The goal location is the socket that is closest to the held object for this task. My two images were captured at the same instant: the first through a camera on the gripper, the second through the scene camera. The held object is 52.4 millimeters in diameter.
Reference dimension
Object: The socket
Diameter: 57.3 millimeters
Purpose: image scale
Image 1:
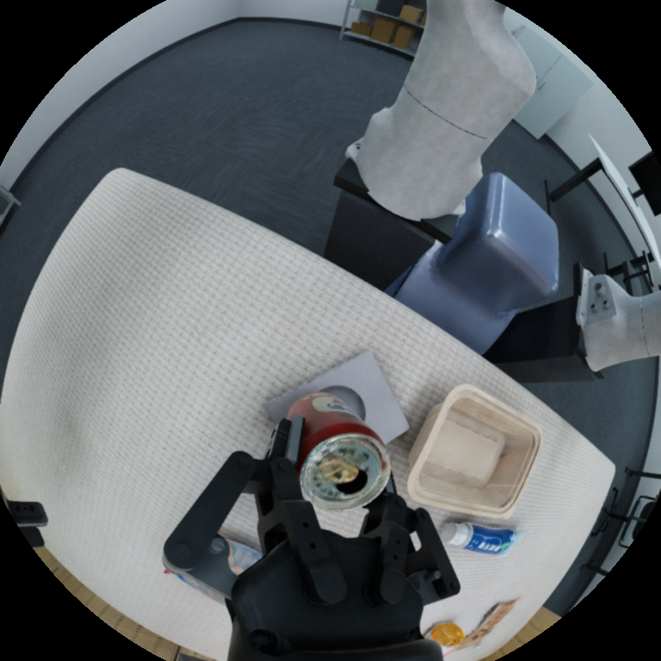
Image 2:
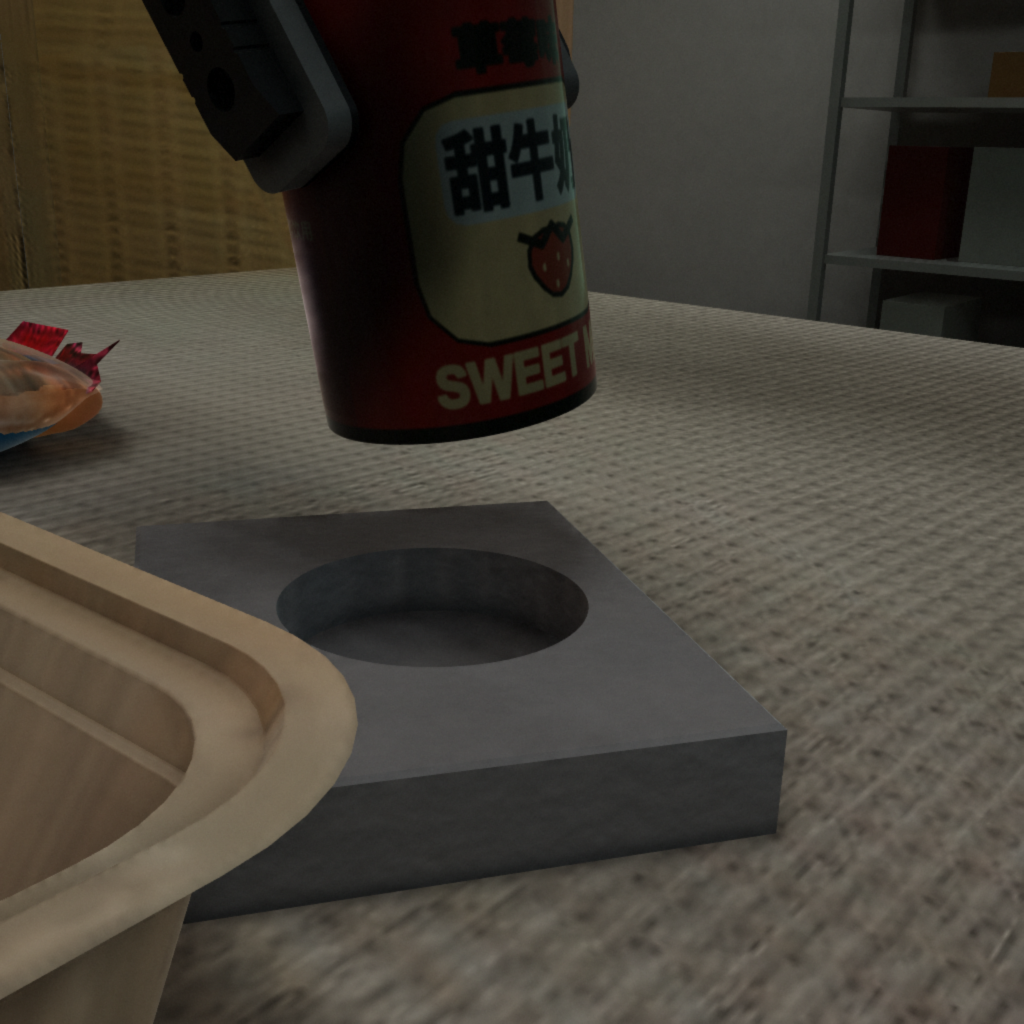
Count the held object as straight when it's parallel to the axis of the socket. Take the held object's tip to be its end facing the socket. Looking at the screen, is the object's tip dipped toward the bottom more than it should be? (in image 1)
No
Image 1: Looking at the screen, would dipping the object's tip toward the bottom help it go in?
Yes
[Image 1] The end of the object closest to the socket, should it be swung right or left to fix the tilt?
It should be swung right.
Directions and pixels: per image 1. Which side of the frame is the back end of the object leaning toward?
Right
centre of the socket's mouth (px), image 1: [336, 414]
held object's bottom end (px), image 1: [318, 422]
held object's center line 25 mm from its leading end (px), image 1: [324, 433]
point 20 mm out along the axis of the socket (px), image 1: [340, 418]
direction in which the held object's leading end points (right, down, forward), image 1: [-0.21, 0.01, 0.98]
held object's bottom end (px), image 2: [462, 403]
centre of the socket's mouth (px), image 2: [433, 599]
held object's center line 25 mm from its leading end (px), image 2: [443, 274]
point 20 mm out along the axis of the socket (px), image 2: [434, 496]
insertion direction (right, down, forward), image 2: [-0.03, 0.95, 0.31]
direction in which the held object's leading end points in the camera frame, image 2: [0.13, 0.93, 0.35]
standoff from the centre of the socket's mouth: 32.8 mm
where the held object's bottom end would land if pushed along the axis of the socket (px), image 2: [460, 562]
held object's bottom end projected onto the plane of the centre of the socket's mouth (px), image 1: [315, 415]
